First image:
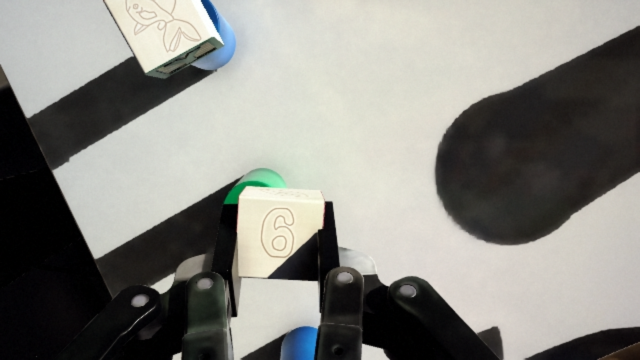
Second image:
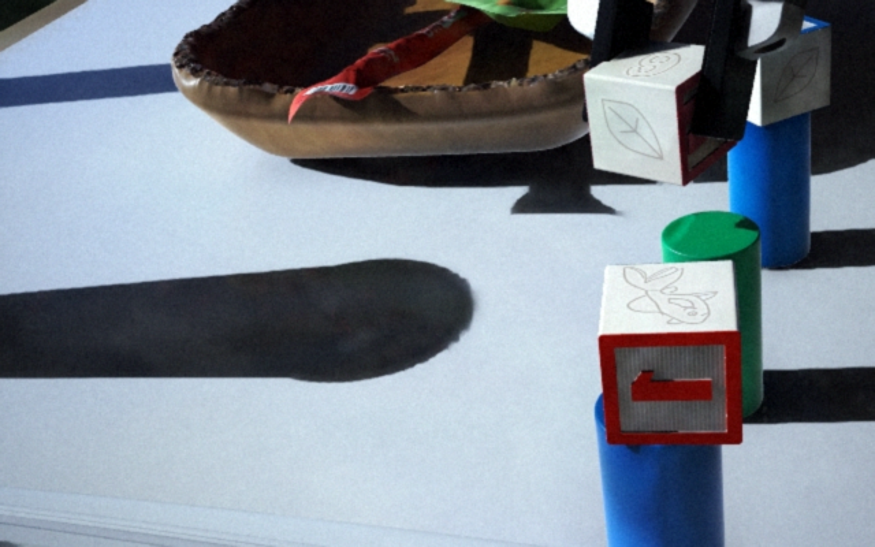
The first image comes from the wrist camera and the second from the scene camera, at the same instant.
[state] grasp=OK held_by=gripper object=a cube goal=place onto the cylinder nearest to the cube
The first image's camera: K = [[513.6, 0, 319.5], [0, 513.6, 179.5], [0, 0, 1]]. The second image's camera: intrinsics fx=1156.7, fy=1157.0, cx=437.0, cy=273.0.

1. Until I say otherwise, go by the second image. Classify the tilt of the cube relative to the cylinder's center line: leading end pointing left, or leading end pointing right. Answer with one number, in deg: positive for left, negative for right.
-1
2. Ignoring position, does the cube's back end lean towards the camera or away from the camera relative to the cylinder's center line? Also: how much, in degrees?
Towards, 1 deg
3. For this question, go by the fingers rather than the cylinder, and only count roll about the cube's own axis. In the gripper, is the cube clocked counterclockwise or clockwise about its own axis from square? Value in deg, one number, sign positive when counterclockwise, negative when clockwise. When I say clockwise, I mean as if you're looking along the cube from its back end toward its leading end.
-5
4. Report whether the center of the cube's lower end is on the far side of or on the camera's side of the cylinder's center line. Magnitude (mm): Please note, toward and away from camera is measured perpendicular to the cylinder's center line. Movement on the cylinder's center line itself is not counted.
Far side, 6.4 mm
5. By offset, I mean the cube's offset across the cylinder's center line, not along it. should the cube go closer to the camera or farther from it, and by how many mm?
closer to the camera, 6.4 mm
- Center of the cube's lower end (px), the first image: x=281, y=223
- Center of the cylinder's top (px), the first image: x=252, y=212
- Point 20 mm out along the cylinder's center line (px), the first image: x=248, y=222
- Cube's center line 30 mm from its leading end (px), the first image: x=279, y=239
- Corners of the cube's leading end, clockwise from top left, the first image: x=245, y=185, x=320, y=190, x=316, y=260, x=241, y=256
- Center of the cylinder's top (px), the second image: x=710, y=232
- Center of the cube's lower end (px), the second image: x=665, y=157
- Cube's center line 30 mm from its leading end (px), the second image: x=658, y=61
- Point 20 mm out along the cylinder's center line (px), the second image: x=708, y=171
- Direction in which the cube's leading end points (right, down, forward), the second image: [0.17, 0.85, 0.49]
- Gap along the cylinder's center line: 22.1 mm
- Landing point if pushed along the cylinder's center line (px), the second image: x=668, y=224
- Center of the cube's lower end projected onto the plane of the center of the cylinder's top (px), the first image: x=283, y=212
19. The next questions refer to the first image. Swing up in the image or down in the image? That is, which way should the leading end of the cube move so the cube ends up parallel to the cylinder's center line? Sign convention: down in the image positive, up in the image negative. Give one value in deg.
-2
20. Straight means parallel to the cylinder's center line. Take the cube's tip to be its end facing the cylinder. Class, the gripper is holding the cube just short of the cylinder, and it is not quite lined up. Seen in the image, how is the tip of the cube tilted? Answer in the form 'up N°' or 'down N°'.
down 2°
